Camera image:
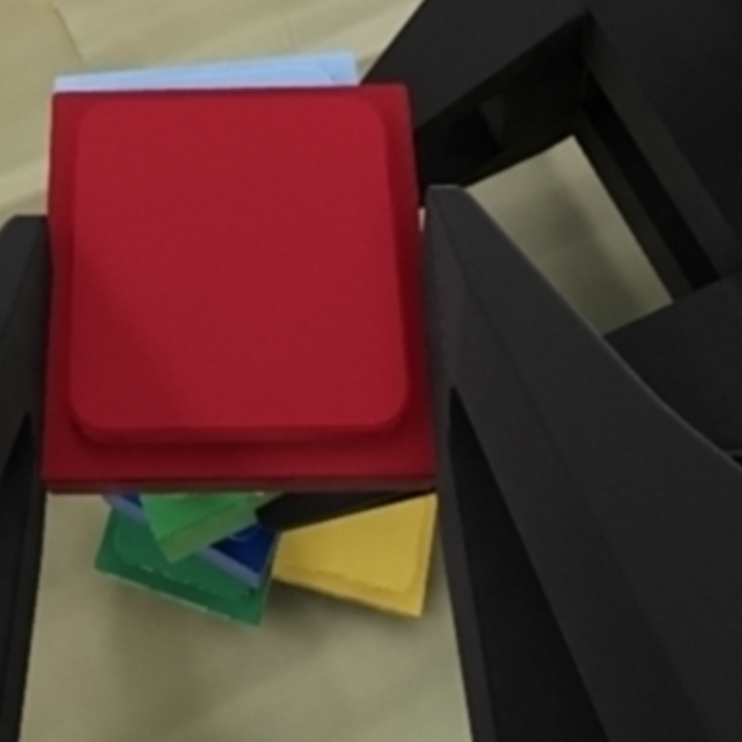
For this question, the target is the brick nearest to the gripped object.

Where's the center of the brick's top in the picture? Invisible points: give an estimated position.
(216, 198)
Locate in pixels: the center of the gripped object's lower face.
(234, 295)
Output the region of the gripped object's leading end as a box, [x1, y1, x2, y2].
[48, 120, 432, 496]
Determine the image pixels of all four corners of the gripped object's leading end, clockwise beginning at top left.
(63, 126), (396, 120), (432, 491), (48, 496)
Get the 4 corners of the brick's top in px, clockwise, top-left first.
(72, 80), (336, 56), (377, 331), (82, 358)
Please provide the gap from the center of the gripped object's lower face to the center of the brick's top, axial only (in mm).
4.2
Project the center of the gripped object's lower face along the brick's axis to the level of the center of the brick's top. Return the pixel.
(234, 306)
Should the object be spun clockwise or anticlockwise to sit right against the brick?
anticlockwise
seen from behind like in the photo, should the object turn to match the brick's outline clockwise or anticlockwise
anticlockwise
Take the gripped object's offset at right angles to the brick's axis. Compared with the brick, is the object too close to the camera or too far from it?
Too close
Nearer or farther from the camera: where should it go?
farther
